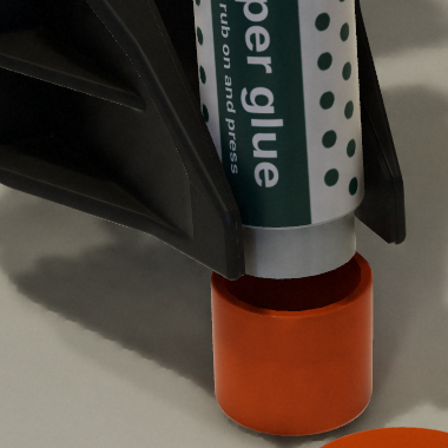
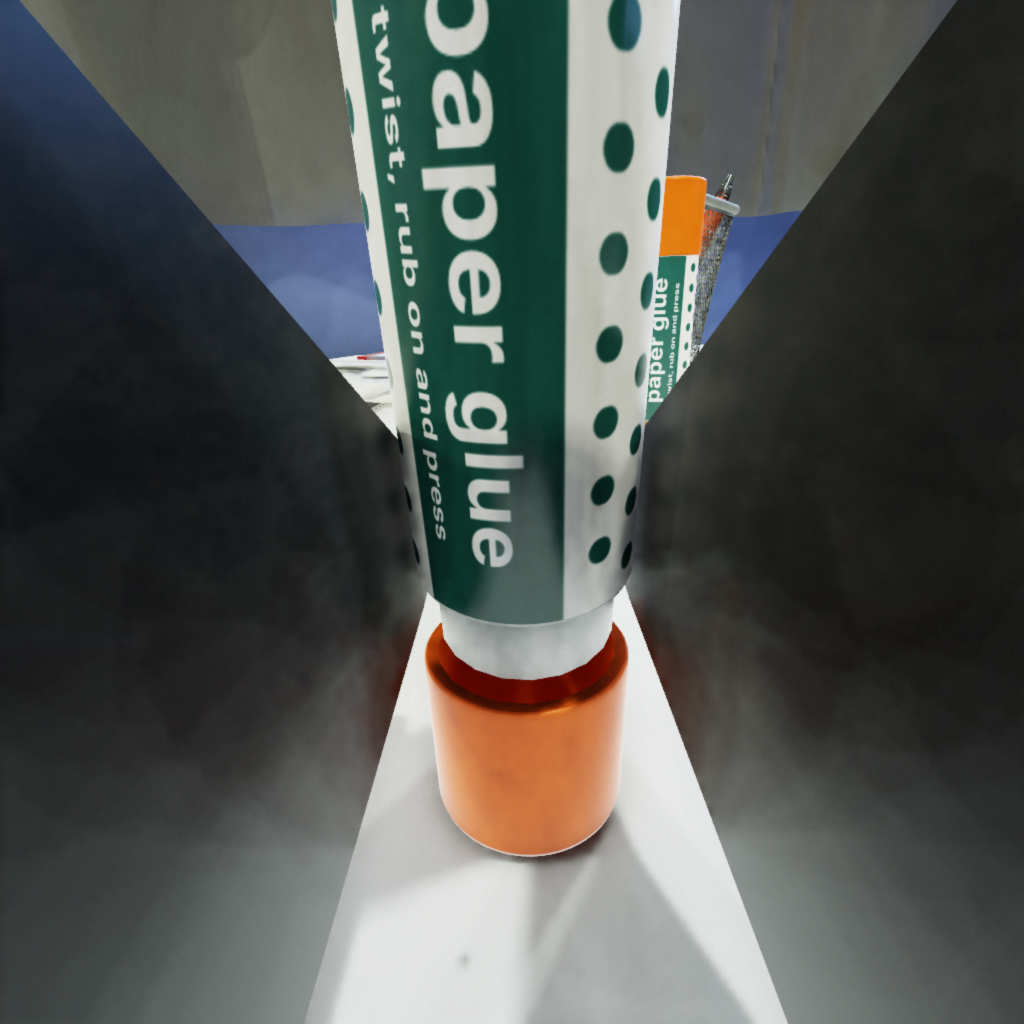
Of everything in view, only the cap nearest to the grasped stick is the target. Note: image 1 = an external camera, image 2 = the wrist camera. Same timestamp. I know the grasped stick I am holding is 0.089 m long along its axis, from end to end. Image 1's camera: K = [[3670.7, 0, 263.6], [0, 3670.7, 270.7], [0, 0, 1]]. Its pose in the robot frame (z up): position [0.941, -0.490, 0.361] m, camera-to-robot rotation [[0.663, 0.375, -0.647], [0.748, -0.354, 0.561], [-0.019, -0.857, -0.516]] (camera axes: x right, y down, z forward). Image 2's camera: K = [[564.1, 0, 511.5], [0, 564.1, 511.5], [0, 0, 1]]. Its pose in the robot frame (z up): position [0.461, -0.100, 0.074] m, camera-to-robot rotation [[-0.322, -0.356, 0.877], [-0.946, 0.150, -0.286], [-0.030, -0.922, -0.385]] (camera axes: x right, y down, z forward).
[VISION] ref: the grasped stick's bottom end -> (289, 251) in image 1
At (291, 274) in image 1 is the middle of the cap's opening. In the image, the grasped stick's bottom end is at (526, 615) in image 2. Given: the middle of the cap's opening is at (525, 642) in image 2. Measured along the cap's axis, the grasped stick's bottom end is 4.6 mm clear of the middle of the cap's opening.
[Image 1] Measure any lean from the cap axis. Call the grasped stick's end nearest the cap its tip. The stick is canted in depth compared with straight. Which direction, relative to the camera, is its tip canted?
Toward the camera
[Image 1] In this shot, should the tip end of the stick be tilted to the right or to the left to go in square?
It should be tilted to the left.
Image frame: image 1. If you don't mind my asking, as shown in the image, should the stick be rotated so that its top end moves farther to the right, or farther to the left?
Its top end should move 2° farther to the right.
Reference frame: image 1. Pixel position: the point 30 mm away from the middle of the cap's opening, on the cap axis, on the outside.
(289, 125)
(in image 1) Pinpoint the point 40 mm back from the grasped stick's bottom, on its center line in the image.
(276, 38)
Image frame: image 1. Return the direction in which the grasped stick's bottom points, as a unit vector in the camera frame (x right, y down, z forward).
[0.06, 0.91, 0.40]
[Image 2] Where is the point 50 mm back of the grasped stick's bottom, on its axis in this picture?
(512, 204)
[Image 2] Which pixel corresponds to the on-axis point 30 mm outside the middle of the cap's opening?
(520, 437)
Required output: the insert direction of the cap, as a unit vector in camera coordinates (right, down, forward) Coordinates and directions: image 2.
[0.03, 0.92, 0.39]
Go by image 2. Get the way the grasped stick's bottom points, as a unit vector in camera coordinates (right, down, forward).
[0.04, 0.86, 0.50]
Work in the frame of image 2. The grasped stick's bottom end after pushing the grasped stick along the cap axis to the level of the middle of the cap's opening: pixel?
(527, 643)
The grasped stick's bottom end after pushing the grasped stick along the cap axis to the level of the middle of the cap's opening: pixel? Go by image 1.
(290, 274)
